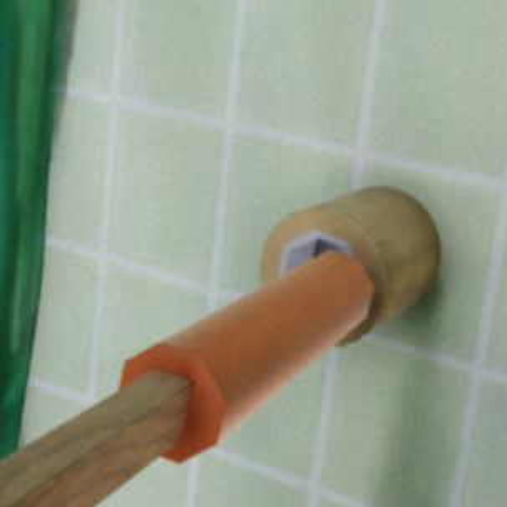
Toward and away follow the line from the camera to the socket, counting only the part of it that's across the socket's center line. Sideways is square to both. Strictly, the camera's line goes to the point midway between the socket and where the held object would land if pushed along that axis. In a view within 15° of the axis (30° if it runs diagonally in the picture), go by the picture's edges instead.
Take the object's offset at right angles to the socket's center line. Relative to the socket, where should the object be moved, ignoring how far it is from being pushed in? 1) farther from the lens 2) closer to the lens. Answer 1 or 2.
1

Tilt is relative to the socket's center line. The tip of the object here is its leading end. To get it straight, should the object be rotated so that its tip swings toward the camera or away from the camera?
Toward the camera

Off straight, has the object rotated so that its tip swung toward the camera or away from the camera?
Away from the camera

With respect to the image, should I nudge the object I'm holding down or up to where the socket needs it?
up

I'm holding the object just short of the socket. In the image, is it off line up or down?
down
